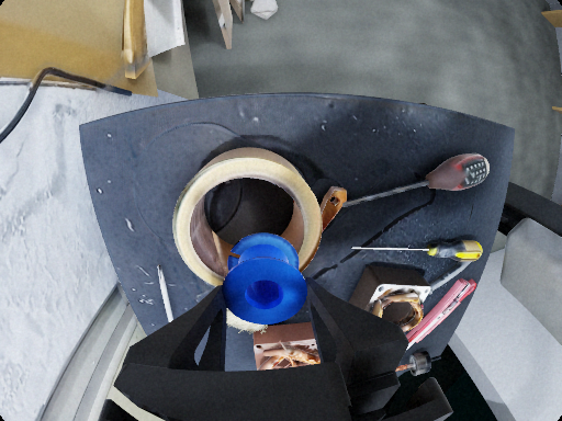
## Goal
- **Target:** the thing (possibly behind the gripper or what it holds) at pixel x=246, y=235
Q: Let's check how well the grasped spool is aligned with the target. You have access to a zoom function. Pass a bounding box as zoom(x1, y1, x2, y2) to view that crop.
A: zoom(120, 150, 340, 370)
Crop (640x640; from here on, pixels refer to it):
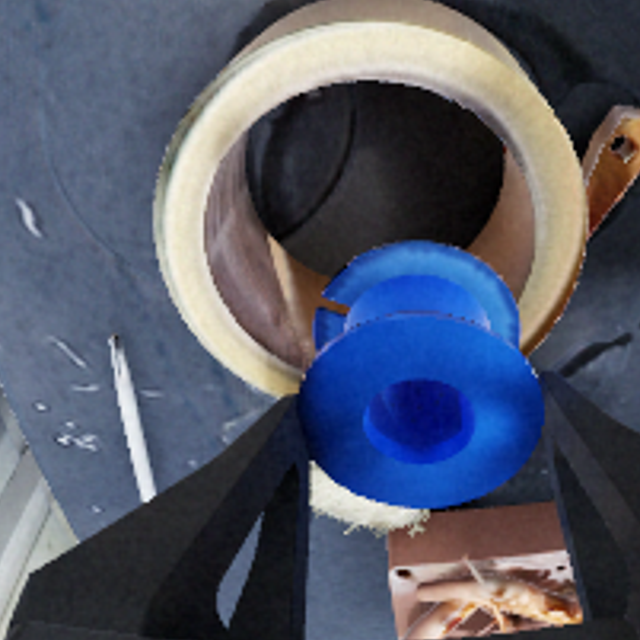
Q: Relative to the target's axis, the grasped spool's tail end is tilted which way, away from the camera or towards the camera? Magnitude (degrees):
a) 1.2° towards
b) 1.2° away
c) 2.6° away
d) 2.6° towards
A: d
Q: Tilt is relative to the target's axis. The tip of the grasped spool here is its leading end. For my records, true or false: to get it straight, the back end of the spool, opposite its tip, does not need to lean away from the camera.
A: False
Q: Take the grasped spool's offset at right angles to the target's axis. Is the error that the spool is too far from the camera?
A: Yes
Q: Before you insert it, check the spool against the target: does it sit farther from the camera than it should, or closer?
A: Farther
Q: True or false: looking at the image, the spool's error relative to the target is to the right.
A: True
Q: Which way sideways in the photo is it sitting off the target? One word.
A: right
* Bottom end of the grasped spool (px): [417, 334]
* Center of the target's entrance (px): [366, 248]
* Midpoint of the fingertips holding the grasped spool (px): [421, 406]
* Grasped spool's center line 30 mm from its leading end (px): [418, 411]
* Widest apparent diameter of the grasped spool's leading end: 206 px
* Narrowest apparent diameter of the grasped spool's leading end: 174 px
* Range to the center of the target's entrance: 16.2 cm
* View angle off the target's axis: 28.0°
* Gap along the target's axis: 4 mm
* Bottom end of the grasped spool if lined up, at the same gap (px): [366, 255]
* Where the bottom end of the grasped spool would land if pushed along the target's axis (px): [416, 326]
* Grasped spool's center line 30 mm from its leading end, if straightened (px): [421, 416]
